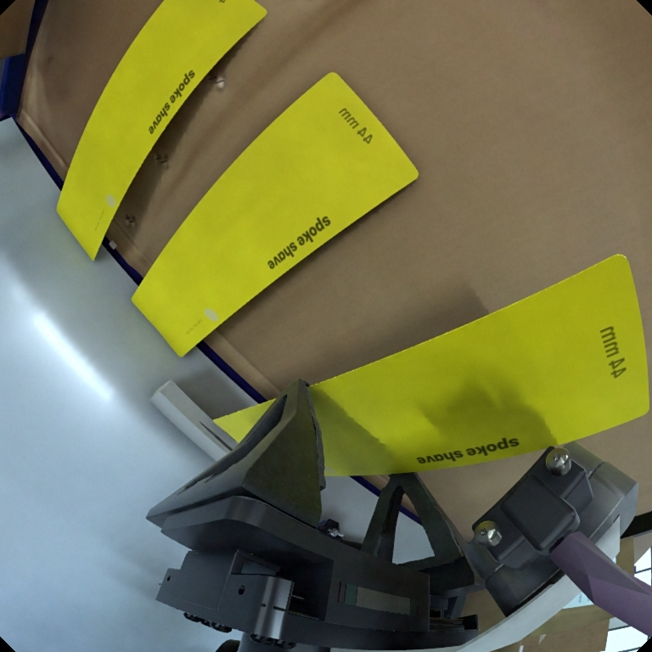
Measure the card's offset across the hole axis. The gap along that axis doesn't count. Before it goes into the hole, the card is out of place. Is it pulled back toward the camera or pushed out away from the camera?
Pushed out

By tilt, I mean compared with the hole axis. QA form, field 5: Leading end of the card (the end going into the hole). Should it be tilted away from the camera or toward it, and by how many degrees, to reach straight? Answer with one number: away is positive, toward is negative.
-6°

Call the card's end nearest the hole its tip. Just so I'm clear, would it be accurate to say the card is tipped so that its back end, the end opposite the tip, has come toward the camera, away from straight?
Yes

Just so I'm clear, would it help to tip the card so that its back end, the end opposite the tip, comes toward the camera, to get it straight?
No
